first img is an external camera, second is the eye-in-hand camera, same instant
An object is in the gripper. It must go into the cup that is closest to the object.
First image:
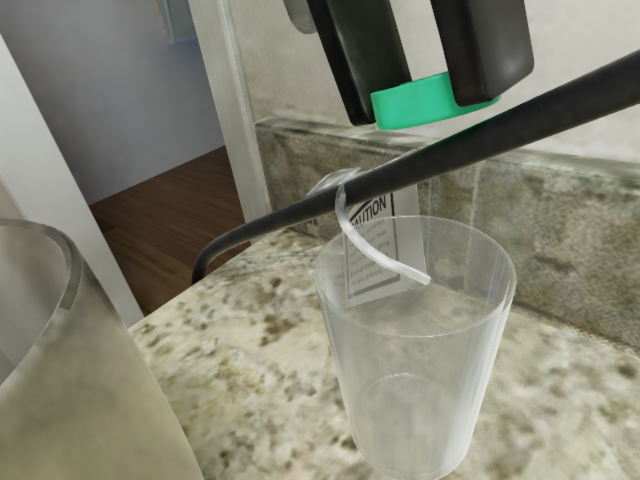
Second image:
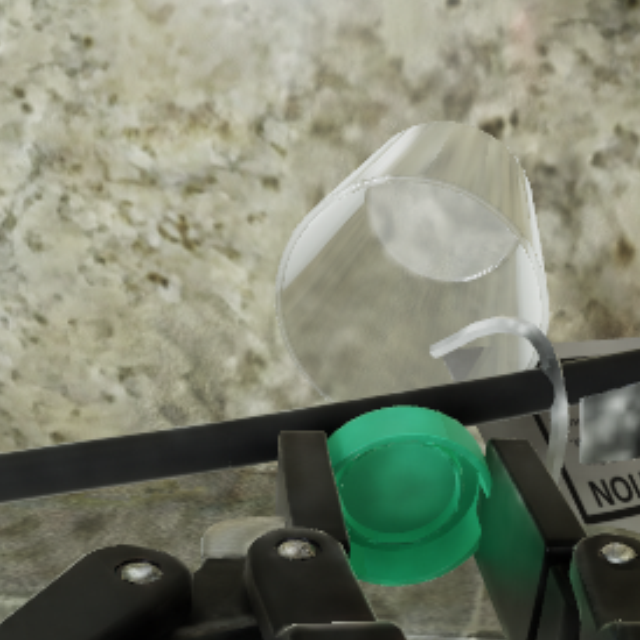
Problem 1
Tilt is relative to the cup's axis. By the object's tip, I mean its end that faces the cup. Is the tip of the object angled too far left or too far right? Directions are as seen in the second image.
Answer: Too far left
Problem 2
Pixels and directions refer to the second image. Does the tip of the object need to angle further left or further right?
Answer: Further right
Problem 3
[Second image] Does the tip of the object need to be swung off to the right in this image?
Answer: Yes.
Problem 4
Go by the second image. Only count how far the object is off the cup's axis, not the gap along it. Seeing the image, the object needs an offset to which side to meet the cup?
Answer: The left
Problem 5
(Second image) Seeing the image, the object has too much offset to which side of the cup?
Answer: The right
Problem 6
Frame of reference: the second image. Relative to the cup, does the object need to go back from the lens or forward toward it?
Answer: Forward toward the lens, 15 mm.
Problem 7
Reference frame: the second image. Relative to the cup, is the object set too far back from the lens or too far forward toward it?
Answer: Too far back from the lens, 15 mm.
